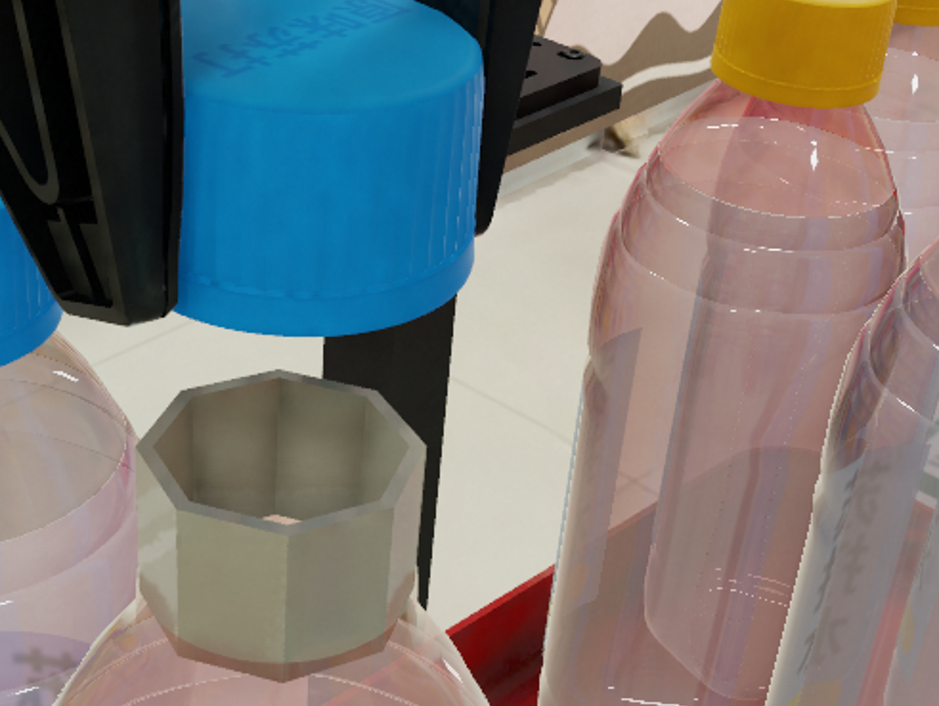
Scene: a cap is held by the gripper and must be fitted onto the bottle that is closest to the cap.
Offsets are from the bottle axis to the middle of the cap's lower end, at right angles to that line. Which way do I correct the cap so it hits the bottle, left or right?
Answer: left
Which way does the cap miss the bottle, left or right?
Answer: right
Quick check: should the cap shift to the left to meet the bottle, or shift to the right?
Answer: It should shift to the left.
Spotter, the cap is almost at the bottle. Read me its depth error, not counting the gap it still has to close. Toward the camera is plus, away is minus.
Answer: -8 mm
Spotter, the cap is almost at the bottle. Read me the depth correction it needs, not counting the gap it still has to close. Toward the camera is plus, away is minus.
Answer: +8 mm
